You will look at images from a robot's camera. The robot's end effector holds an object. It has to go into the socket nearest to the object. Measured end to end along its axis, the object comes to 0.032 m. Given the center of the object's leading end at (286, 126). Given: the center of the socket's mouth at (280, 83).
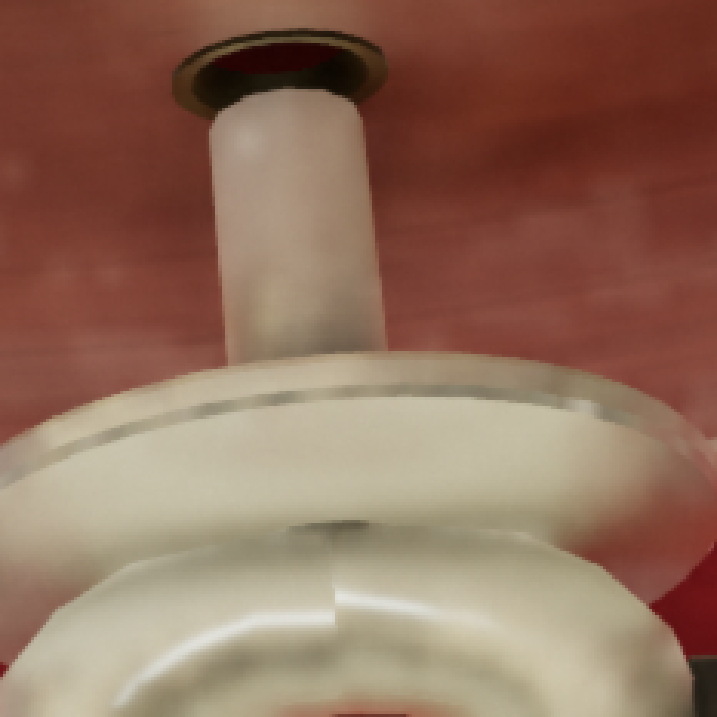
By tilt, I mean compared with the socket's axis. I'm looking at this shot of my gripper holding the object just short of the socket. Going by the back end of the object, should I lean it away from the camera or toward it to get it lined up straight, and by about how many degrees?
Away from the camera, 6°

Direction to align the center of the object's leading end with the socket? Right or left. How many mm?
Left, 0.1 mm

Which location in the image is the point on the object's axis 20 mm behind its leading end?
(335, 658)

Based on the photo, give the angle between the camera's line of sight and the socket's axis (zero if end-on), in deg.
66°

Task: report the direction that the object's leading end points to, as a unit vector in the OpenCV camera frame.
[-0.10, -0.83, 0.55]

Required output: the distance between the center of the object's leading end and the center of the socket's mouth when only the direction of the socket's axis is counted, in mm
1.6 mm

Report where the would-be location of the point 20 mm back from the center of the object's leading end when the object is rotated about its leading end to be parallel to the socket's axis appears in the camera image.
(337, 676)

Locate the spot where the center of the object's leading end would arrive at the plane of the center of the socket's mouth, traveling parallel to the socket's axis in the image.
(282, 84)
